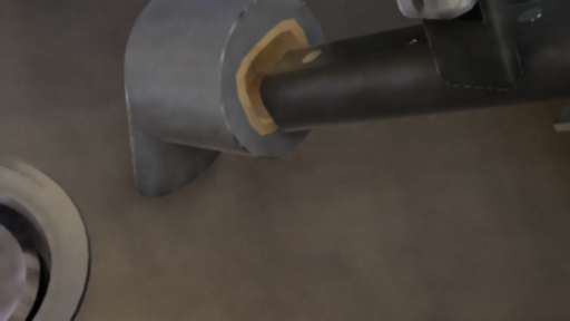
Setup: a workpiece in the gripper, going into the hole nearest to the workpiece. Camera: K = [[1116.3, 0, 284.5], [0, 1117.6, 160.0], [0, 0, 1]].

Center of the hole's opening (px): x=277, y=76
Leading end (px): x=290, y=90
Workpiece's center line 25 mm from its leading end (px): x=344, y=80
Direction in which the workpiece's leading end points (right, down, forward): [-0.66, 0.06, 0.75]
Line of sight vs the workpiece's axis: 42°
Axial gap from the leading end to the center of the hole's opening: 4.6 mm
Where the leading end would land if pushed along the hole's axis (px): x=279, y=88
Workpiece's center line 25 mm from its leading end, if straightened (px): x=352, y=97
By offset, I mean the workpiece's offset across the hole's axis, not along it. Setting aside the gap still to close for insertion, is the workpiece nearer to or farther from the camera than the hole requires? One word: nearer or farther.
farther
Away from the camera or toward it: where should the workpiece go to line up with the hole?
Toward it
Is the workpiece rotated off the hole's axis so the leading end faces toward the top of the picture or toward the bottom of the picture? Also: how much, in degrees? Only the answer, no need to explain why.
11° down
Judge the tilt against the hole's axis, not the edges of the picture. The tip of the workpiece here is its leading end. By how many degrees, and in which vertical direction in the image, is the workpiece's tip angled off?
11° down
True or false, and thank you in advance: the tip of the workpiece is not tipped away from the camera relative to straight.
False
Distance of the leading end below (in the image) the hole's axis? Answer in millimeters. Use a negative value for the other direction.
+3.9
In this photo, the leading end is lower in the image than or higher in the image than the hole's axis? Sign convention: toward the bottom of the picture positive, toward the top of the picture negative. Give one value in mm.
+3.9
